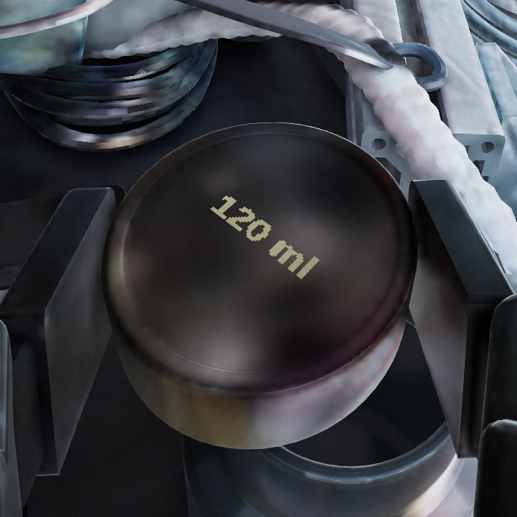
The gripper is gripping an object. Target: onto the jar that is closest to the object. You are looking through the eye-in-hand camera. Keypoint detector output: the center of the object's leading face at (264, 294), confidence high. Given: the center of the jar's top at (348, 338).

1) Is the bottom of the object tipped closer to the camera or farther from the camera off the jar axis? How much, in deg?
farther, 6°
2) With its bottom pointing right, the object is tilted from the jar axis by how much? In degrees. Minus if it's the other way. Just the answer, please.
0
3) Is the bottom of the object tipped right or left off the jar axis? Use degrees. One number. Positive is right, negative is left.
0
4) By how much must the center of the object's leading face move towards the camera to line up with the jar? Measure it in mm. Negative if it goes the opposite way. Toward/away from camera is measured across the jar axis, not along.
1.0
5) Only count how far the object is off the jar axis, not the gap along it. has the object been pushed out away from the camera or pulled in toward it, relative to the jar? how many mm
pushed out away from the camera, 1.0 mm
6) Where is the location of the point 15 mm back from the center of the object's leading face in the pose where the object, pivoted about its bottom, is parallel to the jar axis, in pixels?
(265, 232)
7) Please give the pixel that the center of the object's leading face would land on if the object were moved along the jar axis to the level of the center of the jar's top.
(263, 328)
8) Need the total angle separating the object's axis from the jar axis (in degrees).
6°
